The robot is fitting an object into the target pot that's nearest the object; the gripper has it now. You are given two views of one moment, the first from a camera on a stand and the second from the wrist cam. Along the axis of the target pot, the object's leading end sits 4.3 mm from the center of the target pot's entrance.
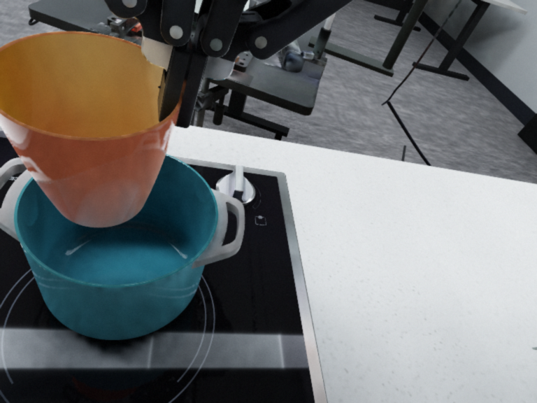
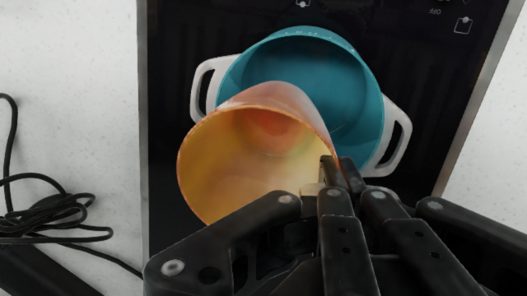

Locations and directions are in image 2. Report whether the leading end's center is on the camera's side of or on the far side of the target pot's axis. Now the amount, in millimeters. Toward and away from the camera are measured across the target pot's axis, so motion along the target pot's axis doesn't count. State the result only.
1 mm to the camera's side
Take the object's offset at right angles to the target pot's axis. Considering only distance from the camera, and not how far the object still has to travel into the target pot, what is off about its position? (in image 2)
It is too close to the camera
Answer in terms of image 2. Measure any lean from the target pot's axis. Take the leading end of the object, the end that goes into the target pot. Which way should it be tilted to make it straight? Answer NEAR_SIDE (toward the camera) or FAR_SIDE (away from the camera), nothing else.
FAR_SIDE
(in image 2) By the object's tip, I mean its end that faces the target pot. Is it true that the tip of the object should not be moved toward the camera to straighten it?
Yes
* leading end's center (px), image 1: (102, 194)
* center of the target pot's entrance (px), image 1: (125, 204)
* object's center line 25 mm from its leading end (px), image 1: (99, 165)
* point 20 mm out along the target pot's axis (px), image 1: (125, 180)
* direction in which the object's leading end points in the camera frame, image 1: [-0.27, 0.63, 0.73]
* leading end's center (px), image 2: (277, 116)
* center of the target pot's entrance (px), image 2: (296, 120)
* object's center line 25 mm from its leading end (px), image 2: (271, 133)
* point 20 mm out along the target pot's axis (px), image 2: (294, 131)
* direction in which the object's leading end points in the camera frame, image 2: [0.16, -0.48, 0.86]
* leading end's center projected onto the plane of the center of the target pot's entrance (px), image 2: (277, 114)
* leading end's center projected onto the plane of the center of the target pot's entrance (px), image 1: (103, 199)
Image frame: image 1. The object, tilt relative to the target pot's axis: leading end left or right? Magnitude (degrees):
0.9° right
